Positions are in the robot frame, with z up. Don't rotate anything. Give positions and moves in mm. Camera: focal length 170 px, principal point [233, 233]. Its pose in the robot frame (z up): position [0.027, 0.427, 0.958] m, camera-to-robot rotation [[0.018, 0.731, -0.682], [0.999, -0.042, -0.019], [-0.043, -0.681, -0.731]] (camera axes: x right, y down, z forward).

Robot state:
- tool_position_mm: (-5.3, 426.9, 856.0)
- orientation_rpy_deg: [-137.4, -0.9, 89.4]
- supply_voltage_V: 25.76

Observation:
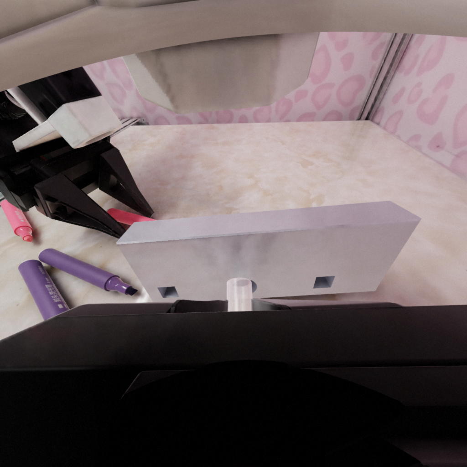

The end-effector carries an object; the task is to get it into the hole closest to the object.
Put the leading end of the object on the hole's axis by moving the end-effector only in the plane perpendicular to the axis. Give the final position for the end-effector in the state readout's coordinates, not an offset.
(-3.0, 430.5, 844.5)
